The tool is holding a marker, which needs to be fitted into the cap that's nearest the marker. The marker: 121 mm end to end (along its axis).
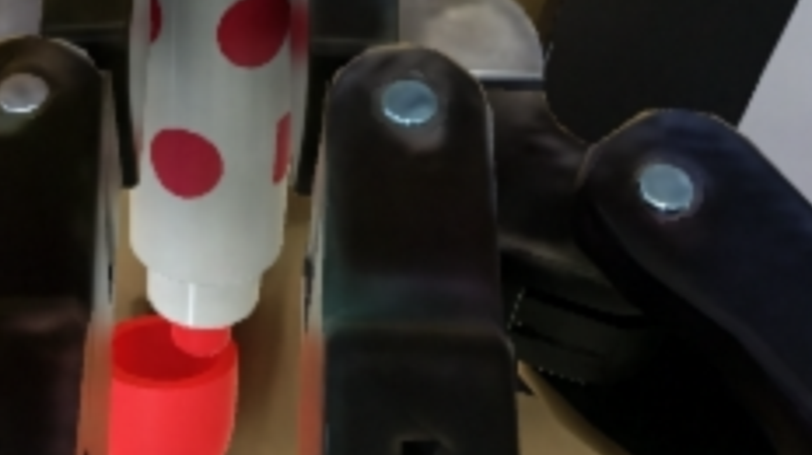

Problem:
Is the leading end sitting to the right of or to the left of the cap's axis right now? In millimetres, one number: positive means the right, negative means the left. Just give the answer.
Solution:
+4.2
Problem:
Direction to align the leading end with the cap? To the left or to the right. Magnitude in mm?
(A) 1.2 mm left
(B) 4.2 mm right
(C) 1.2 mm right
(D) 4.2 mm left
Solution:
D
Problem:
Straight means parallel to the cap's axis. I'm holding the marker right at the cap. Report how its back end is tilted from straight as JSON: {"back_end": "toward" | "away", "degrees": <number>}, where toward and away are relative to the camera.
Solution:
{"back_end": "toward", "degrees": 10}
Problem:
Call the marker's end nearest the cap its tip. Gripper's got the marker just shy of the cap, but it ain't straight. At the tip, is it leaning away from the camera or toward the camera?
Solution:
Away
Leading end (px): [200, 343]
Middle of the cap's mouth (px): [165, 350]
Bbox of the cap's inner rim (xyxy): [109, 323, 220, 380]
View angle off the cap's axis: 59°
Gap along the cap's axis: 2.6 mm
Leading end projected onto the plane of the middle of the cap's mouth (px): [199, 362]
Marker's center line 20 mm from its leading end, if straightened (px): [204, 188]
